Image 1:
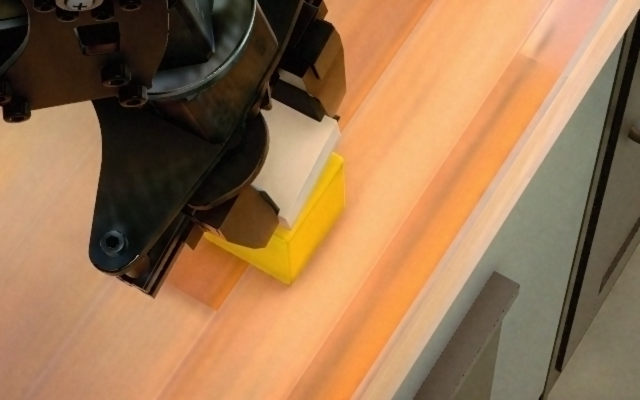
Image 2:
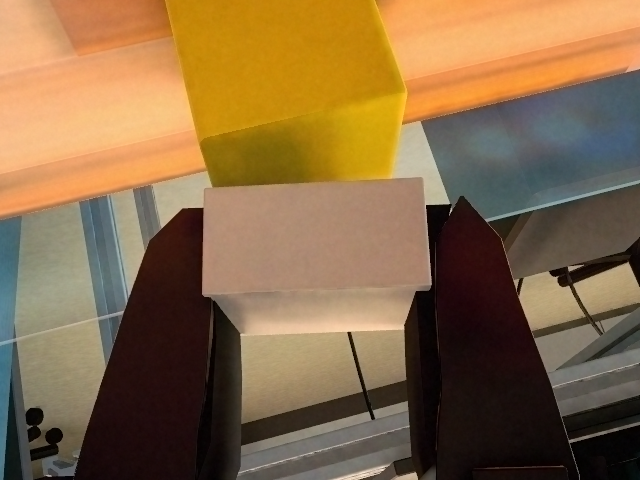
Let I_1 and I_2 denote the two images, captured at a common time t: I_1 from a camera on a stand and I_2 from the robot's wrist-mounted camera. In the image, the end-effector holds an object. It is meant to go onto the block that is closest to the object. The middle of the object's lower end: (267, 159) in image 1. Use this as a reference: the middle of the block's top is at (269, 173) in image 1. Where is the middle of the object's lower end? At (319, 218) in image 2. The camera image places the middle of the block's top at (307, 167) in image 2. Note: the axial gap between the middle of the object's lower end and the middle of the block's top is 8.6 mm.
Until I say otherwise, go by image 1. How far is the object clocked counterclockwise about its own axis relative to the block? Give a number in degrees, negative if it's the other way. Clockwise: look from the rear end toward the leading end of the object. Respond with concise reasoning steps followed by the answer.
Across its leading end, its midline runs from (242, 207) to (292, 112)
Matched to the block, that would run from (239, 206) to (296, 114)
So it's rolled about 4° counterclockwise
Answer: 4
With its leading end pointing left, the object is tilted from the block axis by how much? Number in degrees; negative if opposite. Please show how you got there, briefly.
Leading end at (267, 159)
10 mm back along its center line: (263, 150)
If it were straight, that would be at (265, 141)
The difference has a component of 3.3 px left
At about 3.88 px/mm, that's 3.3 / 3.88 = 0.9 mm
Its rear end leans asin(0.9 / 10) = 5° that way, so its leading end points right
Answer: -5
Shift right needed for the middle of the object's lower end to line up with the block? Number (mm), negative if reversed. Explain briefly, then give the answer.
Leading end at (267, 159), block at (269, 173)
Gap along the axis ≈ 8.6 mm
Pushed straight on, it lands at (269, 175)
Its miss has a component of 0.7 px left
Scale that way ≈ 3.75 px/mm
Offset = 0.7 / 3.75 = 0.2 mm
Answer: 0.2
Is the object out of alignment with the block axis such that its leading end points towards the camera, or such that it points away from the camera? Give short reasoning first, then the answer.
Leading end at (267, 159)
10 mm back along its center line: (263, 150)
If it were straight, that would be at (265, 141)
The difference has a component of 7.6 px towards the camera
At about 3.41 px/mm, that's 7.6 / 3.41 = 2.2 mm
Its rear end leans asin(2.2 / 10) = 13° that way, so its leading end points away from the camera
Answer: Away
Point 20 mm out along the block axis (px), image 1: (266, 137)
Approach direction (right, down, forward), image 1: [0.03, 0.45, 0.89]
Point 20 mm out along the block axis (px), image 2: (342, 288)
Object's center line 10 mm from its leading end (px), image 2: (321, 283)
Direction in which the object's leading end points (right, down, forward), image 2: [-0.03, -0.95, 0.30]
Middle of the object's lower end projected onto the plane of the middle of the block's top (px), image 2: (305, 167)
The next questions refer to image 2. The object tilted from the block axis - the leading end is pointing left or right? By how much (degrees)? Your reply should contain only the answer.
Right, 14°
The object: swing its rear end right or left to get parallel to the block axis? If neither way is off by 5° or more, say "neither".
Right
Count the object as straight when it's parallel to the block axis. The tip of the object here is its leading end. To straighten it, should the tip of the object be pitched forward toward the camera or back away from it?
The tip should be pitched back away from the camera.
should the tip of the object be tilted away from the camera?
yes
